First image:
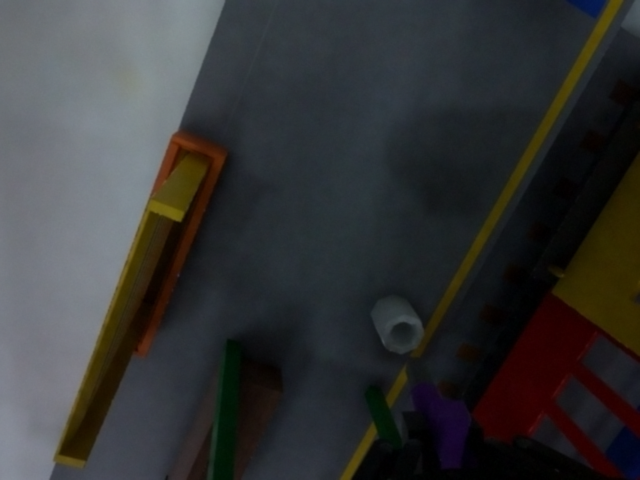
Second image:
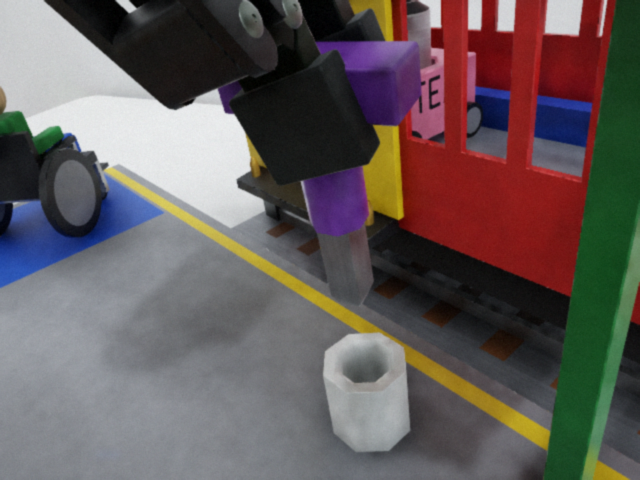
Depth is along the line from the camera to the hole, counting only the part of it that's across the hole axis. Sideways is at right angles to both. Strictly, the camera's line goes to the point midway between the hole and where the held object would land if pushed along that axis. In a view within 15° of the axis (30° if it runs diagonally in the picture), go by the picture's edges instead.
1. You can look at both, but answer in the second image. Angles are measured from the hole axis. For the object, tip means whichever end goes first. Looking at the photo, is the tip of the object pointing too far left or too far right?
It's pointing too far right.

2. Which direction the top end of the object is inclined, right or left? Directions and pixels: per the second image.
It is inclined to the left.

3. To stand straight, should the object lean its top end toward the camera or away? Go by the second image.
away

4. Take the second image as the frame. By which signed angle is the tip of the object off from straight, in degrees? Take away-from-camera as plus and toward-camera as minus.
+6.5°

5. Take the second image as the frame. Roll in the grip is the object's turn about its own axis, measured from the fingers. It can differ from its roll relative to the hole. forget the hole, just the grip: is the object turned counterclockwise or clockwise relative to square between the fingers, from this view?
clockwise

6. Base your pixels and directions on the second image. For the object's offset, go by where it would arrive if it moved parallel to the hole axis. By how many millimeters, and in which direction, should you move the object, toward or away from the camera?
2.2 mm away from the camera

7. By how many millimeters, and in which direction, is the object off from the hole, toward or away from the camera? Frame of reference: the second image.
2.2 mm toward the camera
